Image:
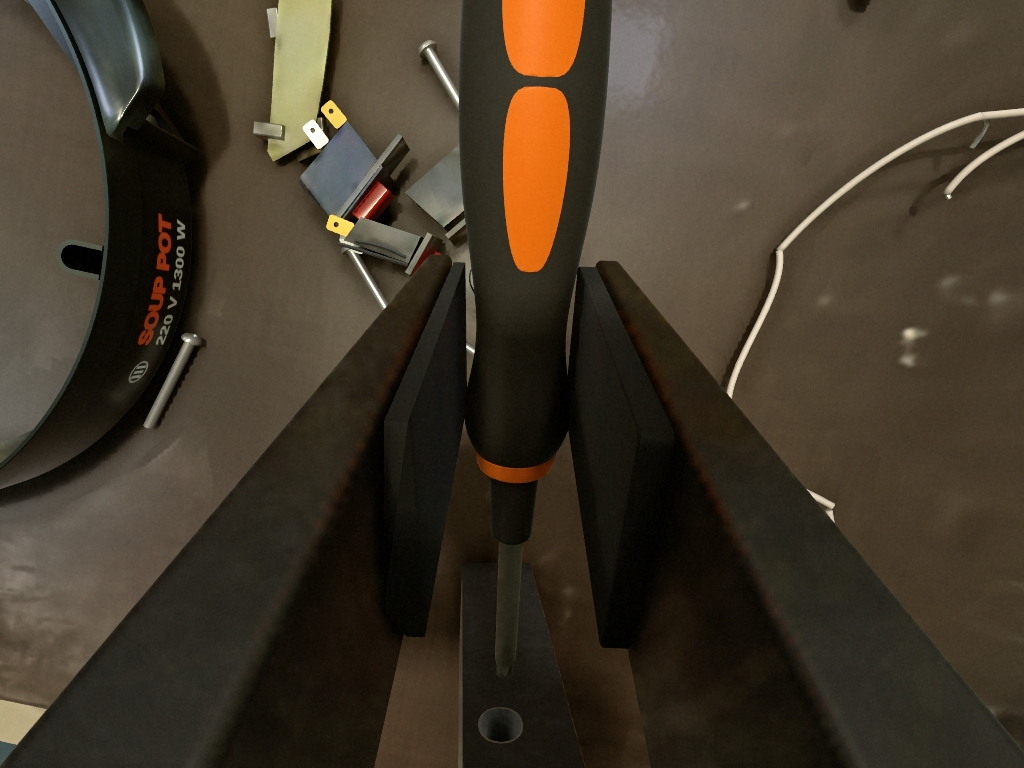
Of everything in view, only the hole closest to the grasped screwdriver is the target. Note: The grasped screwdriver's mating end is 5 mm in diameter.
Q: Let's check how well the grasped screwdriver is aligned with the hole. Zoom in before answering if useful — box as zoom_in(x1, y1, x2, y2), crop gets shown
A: zoom_in(370, 558, 580, 768)
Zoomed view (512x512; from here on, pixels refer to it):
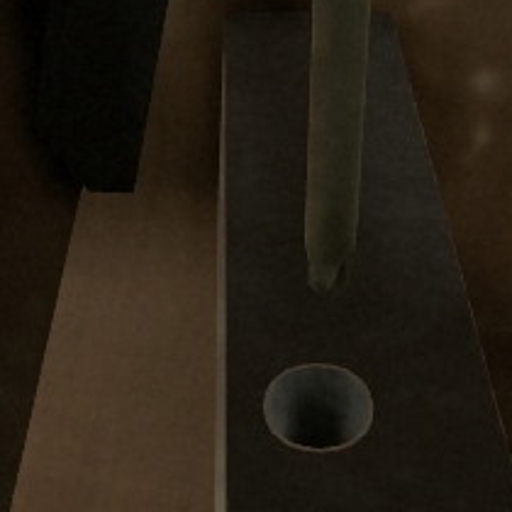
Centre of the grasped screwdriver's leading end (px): [327, 297]
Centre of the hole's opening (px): [318, 405]
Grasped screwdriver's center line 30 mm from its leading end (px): [338, 78]
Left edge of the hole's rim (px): [267, 402]
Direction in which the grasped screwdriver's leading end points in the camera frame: [-0.04, 0.91, 0.42]
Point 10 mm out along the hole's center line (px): [322, 316]
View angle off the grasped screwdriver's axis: 34.7°
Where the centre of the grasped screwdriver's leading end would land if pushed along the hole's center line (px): [322, 407]
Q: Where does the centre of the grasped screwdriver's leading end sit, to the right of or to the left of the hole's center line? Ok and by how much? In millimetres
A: Right, 0.4 mm
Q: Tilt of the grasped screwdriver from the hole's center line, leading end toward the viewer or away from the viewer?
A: Away
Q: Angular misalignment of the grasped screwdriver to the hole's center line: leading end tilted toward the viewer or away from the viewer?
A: Away
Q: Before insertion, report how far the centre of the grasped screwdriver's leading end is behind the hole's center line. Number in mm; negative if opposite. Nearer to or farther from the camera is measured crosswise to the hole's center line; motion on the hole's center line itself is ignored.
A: -0.1
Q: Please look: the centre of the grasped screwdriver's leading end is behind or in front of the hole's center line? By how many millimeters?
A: In front, 0.1 mm
